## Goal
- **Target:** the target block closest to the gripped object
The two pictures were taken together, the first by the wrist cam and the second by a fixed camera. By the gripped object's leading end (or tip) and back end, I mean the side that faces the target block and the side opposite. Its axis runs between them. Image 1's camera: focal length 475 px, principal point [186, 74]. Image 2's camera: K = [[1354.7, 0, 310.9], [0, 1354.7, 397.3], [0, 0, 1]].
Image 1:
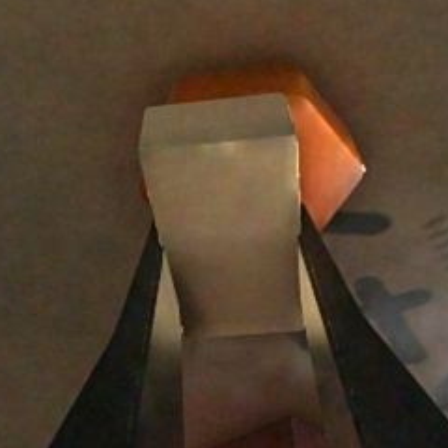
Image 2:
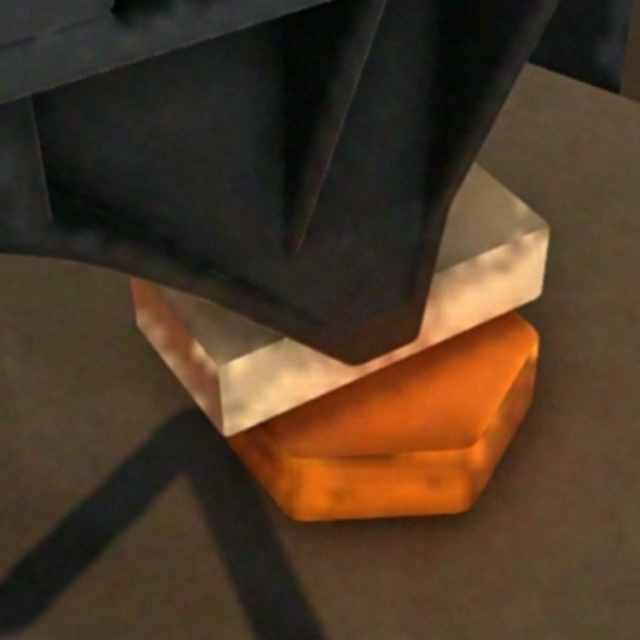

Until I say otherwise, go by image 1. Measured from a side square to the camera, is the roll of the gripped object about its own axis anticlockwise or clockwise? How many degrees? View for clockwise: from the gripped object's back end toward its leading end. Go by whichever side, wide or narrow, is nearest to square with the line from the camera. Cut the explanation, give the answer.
anticlockwise, 3 degrees

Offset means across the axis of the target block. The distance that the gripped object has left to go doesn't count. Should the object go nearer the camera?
Yes

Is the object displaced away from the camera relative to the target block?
Yes
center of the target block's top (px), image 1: [249, 183]
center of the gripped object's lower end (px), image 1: [227, 201]
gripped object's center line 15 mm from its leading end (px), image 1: [231, 253]
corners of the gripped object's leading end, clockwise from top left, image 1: [143, 105], [284, 89], [294, 277], [184, 285]
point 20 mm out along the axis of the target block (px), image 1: [258, 254]
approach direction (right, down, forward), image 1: [0.02, -0.51, 0.86]
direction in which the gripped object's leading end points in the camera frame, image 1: [0.02, -0.49, 0.87]
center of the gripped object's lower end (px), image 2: [340, 312]
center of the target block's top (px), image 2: [370, 342]
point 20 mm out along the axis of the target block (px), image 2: [369, 243]
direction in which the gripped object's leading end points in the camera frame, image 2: [0.02, 0.70, 0.71]
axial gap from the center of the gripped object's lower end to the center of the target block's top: 3.0 mm
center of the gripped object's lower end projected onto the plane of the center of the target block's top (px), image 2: [341, 327]
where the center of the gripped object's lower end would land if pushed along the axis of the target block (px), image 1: [227, 191]

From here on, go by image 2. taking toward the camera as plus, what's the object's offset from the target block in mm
-3.6 mm

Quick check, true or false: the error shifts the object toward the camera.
False

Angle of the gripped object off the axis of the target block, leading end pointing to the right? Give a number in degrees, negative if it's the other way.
-1

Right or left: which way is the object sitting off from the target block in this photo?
left

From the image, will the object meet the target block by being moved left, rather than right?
No
